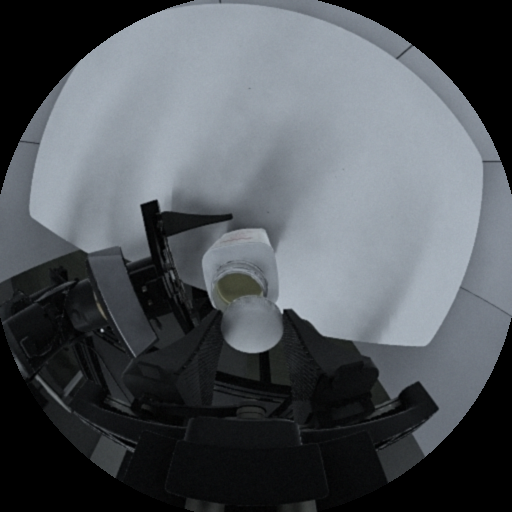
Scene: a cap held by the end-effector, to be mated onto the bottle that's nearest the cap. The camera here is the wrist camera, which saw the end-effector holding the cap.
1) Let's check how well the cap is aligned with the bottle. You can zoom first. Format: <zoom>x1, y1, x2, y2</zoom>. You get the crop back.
<zoom>170, 240, 330, 400</zoom>
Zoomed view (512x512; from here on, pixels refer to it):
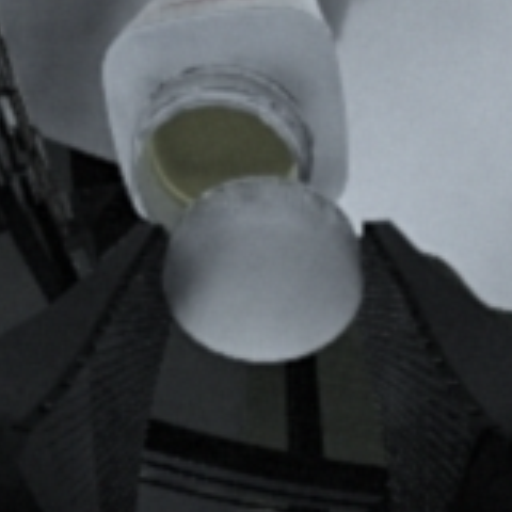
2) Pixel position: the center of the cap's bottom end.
(264, 260)
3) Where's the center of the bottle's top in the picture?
(216, 182)
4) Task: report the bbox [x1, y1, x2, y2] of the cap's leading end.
[169, 175, 359, 331]
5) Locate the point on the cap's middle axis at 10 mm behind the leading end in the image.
(263, 288)
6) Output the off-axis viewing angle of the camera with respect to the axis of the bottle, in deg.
28.3°
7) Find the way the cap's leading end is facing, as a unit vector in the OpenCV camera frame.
[-0.01, -0.23, 0.97]
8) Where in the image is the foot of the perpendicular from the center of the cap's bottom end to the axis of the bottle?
(215, 188)
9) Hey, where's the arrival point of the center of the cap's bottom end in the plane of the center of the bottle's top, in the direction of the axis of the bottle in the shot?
(264, 253)
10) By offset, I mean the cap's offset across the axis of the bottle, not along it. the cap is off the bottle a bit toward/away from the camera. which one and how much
away, 16.2 mm
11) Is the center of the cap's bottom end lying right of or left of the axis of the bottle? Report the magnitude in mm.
Right, 11.1 mm
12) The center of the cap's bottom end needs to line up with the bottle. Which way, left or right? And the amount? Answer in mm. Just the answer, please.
Left, 11.1 mm
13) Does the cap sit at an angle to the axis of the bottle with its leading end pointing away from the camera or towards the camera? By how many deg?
Away, 1.3°
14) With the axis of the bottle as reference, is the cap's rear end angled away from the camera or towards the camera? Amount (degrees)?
Towards, 1.3°
